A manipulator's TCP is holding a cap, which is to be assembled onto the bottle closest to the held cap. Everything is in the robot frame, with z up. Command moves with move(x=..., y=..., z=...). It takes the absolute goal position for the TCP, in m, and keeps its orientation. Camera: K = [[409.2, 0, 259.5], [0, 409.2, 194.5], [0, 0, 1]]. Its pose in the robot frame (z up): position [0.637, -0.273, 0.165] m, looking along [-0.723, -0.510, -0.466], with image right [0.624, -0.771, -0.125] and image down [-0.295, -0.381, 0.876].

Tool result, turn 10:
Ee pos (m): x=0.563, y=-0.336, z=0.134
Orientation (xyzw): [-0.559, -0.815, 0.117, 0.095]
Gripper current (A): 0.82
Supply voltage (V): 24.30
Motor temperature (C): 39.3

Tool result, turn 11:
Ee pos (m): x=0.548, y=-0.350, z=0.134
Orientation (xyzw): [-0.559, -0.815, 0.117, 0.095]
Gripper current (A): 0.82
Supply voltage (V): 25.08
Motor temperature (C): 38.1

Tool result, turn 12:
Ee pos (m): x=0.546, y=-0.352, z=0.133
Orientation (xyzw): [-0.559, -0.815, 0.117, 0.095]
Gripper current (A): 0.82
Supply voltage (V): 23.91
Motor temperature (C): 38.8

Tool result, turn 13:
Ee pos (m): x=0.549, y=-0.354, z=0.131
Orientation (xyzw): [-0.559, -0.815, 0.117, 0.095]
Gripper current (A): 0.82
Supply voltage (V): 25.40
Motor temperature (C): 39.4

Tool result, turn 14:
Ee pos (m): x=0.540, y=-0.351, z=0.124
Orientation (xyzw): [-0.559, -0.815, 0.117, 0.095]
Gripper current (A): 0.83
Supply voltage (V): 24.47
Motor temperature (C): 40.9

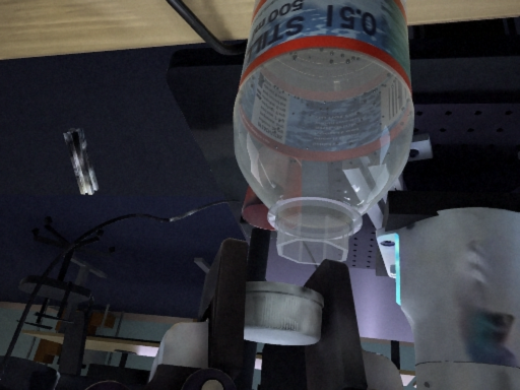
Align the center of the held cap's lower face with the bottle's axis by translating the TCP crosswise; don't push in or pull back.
move(x=0.547, y=-0.358, z=0.124)

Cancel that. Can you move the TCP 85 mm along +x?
move(x=0.625, y=-0.351, z=0.124)

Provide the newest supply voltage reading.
24.47 V
